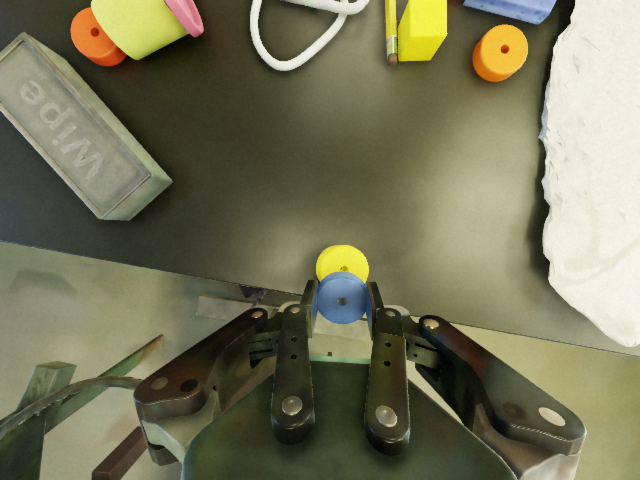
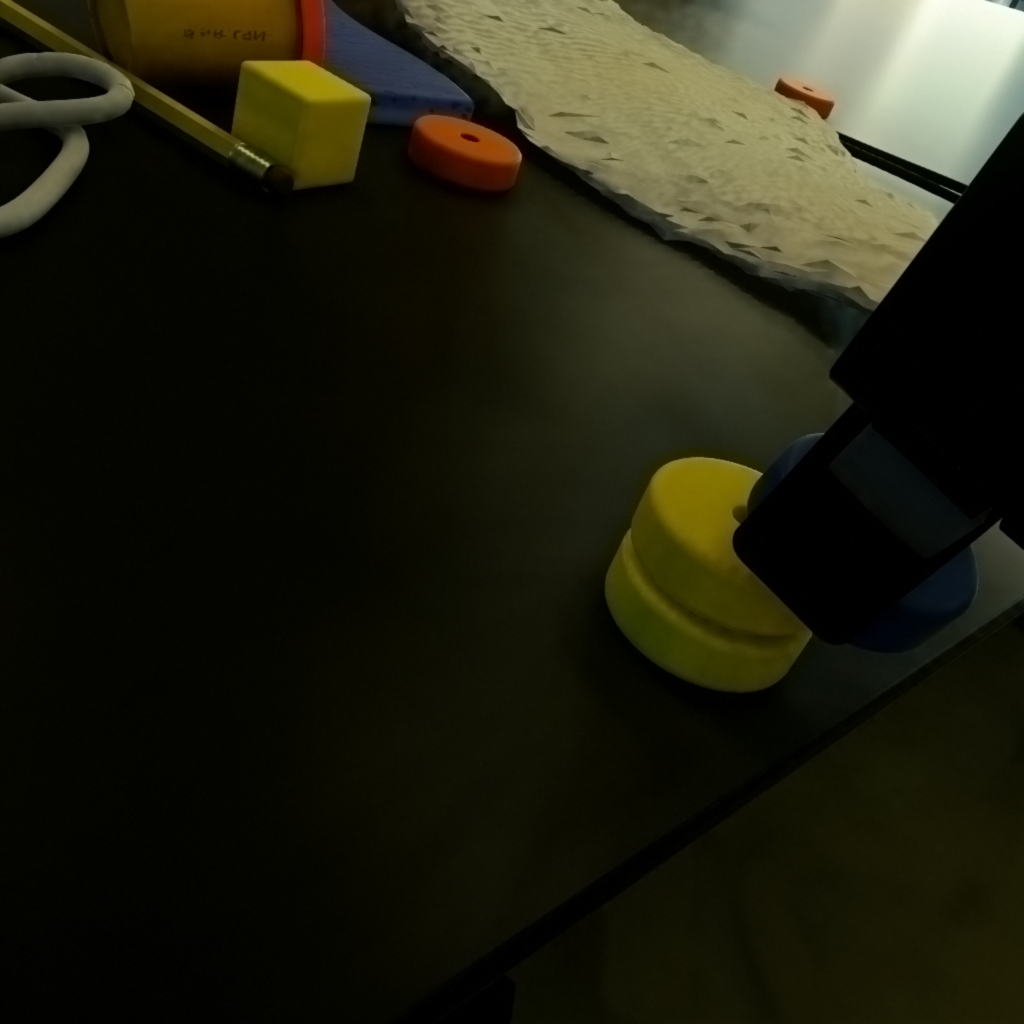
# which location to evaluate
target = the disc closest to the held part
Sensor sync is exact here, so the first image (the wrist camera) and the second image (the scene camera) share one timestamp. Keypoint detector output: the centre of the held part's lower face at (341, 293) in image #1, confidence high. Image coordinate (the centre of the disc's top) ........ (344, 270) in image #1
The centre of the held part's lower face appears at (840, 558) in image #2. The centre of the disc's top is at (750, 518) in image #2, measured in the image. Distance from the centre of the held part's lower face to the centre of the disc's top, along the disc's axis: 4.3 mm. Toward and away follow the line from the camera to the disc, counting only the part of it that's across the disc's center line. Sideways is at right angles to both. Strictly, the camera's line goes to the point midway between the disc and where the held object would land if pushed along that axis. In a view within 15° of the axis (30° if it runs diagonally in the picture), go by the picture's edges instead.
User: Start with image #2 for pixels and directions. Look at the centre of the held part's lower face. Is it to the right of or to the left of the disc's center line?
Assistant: right
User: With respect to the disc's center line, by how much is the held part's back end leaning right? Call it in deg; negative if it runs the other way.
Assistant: +11
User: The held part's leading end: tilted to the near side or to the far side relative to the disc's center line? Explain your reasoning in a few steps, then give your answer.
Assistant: Leading end at (840, 558)
10 mm back along its center line: (879, 521)
If it were straight, that would be at (871, 511)
The difference has a component of 3.7 px to the near side
At about 2.87 px/mm, that's 3.7 / 2.87 = 1.3 mm
Its back end leans asin(1.3 / 10) = 7° that way, so its leading end points to the far side
Final answer: far side
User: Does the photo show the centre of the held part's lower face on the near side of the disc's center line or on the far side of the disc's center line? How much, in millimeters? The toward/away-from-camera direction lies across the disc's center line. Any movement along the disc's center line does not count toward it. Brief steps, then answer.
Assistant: Image #2: leading end at (840, 558), disc at (750, 518)
Image #1: leading end at (341, 293), disc at (344, 270)
Let g be the gap along the axis, d the offset away from image #2's camera, and s the offset to the right in image #2
s ≈ 15.7 mm
In image #2 it looks 1.1 mm out along the axis: 0.87 g + 0.49 d - 0.02 s = 1.1
In image #1 it looks -10.4 mm across the axis (right is positive): 0.92 d - 0.39 s = -10.4
Solving: g = 4.2 mm, d = -4.6 mm
Final answer: 4.6 mm to the near side
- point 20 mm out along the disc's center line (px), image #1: (347, 276)
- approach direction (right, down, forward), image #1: [-0.01, -0.05, 1.00]
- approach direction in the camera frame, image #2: [-0.30, 0.77, 0.57]
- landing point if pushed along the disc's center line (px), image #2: (827, 578)
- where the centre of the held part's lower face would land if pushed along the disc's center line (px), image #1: (341, 292)
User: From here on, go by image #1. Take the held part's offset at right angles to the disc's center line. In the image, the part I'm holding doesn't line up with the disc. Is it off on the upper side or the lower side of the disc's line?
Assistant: lower
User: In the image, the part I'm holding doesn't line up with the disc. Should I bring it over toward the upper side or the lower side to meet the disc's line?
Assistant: upper
